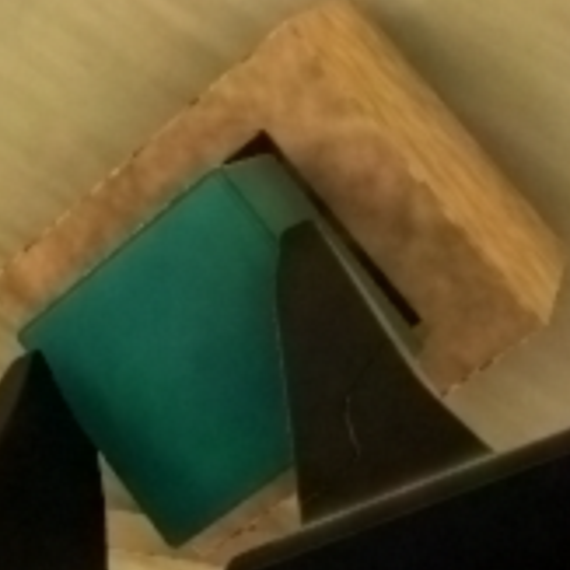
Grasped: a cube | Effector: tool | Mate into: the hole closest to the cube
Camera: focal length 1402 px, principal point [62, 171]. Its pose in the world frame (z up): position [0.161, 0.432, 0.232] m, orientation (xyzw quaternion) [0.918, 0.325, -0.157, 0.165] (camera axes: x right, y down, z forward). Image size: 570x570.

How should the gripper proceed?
Swing the cube's rear end 7 degrees down in the image, pivoting on its leading end. Move the cube 1.6 mm left and 1.3 mm up in the image. Then push it straight in.

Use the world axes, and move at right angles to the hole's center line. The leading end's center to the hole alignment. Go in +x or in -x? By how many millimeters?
-x, 2.1 mm

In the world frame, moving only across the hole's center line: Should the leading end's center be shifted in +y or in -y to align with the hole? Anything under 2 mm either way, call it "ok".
ok

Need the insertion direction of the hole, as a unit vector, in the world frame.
[0.00, 0.00, -1.00]

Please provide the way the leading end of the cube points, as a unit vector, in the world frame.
[0.07, -0.10, -0.99]

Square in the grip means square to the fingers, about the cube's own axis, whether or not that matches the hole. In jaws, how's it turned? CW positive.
-12°

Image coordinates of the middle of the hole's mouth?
[244, 307]

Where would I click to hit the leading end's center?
[250, 324]

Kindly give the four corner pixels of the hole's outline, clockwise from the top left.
[73, 282], [261, 125], [433, 333], [228, 477]

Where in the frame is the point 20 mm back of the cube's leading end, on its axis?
[204, 355]

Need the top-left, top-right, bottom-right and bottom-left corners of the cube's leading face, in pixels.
[86, 302], [271, 149], [430, 349], [230, 494]

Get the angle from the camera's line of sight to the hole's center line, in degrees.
24 degrees

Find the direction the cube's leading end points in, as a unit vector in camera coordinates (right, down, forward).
[0.39, -0.08, 0.92]

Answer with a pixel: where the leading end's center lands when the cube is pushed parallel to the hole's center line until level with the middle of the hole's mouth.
[255, 318]

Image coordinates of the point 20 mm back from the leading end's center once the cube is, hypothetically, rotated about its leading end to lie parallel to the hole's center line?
[203, 375]

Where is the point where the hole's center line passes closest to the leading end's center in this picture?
[238, 313]
